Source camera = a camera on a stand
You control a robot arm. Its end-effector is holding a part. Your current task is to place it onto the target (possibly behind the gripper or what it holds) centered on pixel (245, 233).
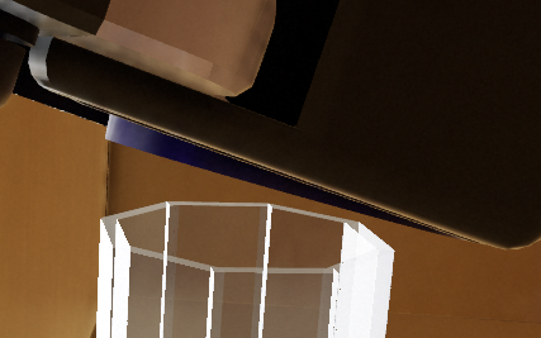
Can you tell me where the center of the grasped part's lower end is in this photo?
(285, 188)

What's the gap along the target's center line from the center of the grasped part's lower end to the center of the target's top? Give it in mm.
5.0 mm

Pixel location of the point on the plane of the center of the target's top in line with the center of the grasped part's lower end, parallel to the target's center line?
(280, 247)

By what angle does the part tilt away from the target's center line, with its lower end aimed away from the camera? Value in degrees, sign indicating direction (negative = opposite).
-11

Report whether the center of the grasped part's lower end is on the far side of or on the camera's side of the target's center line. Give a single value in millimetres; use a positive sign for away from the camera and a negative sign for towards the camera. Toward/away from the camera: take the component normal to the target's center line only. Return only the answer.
-3.9

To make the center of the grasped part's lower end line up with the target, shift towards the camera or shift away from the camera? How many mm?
away, 3.9 mm

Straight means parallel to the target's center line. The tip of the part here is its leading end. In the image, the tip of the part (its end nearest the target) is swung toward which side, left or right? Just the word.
left

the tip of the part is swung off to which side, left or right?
left

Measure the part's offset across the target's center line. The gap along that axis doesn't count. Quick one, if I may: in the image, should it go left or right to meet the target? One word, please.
left

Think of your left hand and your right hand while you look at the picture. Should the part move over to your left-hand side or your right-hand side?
It should move over to the left-hand side.
